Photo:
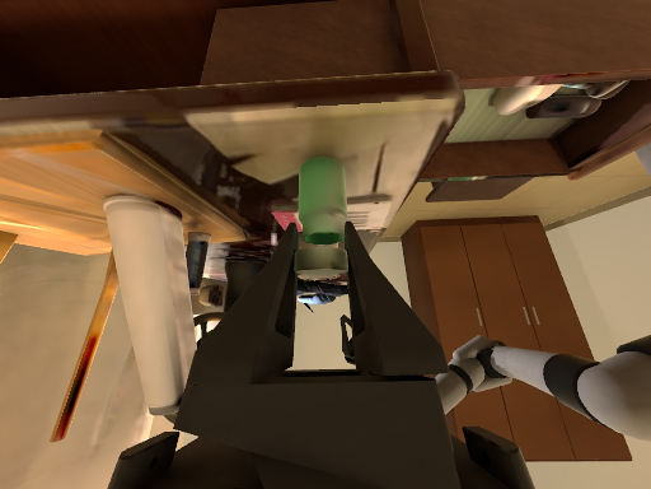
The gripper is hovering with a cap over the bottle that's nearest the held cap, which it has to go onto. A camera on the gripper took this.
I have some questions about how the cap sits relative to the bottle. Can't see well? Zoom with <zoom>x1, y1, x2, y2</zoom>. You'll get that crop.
<zoom>270, 190, 400, 320</zoom>
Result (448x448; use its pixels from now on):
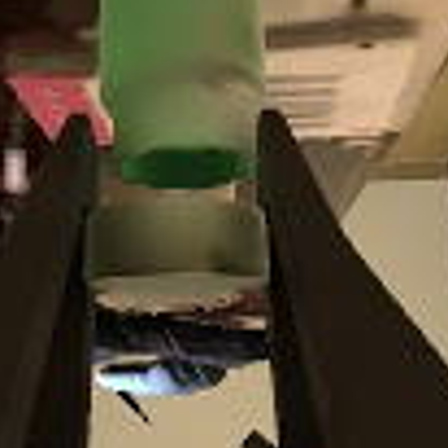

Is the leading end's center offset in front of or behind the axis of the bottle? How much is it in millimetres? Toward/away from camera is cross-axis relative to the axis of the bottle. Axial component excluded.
Unclear from this view: probably between 6 mm in front and 4 mm behind. I'd look again from closer, or from another side.

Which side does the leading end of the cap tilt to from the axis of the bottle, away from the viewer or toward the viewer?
Toward

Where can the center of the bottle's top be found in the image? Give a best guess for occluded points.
(185, 170)

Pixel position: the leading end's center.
(176, 217)

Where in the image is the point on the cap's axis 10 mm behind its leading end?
(177, 278)

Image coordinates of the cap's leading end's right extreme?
(265, 216)

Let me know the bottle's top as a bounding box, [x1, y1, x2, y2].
[111, 144, 257, 192]

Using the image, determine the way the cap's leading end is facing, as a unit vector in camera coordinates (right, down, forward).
[-0.01, -0.97, 0.24]

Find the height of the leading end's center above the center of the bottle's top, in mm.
9 mm

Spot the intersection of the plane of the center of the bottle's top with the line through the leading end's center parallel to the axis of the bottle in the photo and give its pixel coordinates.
(175, 168)

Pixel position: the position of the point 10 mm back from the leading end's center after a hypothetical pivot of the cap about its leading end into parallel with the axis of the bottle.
(177, 278)

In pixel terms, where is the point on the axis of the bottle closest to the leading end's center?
(186, 219)
